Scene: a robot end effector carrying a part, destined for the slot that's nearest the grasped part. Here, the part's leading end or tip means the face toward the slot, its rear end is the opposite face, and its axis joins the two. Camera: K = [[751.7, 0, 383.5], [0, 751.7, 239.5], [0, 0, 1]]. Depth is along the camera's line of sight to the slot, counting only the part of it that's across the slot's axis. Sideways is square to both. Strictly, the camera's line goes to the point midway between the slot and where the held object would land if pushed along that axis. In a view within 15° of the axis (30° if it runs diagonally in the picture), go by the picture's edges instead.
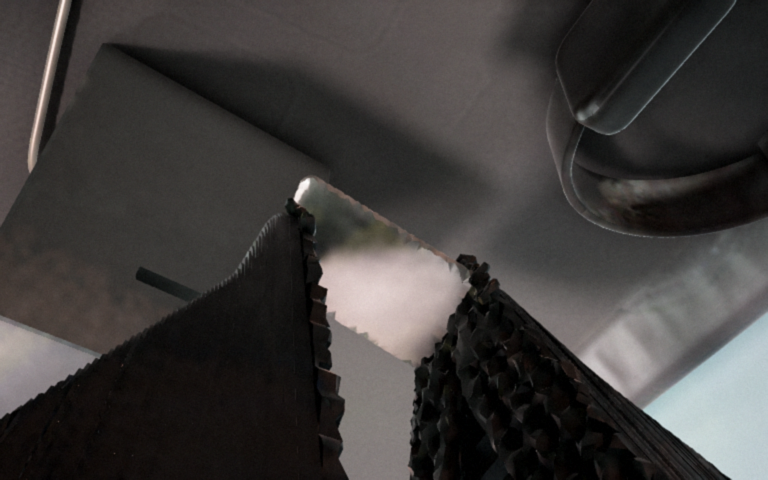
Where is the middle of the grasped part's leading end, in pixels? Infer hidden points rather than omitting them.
[341, 322]
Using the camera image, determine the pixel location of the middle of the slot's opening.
[213, 305]
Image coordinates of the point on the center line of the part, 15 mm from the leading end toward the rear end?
[378, 248]
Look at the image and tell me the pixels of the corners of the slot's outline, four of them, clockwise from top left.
[138, 265], [283, 330], [282, 343], [134, 278]
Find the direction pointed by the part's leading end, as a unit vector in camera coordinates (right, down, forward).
[-0.39, 0.78, 0.49]
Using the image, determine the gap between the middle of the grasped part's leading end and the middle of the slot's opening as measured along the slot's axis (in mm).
32
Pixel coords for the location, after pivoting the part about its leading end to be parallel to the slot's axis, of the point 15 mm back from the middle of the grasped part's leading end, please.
[398, 267]
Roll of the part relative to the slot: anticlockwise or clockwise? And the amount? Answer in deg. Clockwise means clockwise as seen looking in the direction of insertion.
27 degrees clockwise
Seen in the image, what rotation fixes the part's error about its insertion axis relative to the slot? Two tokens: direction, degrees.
anticlockwise 27
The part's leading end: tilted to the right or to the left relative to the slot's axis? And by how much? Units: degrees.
15 degrees right
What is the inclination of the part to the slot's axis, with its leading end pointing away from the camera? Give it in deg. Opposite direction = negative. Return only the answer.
-3
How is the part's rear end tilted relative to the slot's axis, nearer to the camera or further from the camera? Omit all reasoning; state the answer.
Further
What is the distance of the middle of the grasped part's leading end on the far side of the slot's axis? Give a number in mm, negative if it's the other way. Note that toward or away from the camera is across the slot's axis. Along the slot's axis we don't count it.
-16
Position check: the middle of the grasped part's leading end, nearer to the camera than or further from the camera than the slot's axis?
Nearer
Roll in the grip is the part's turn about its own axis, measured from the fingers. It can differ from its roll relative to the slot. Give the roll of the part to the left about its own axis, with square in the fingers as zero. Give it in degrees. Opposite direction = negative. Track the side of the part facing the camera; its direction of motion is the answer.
25
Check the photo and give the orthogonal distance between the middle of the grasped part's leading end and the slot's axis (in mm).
24
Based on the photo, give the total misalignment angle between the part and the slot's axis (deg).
16
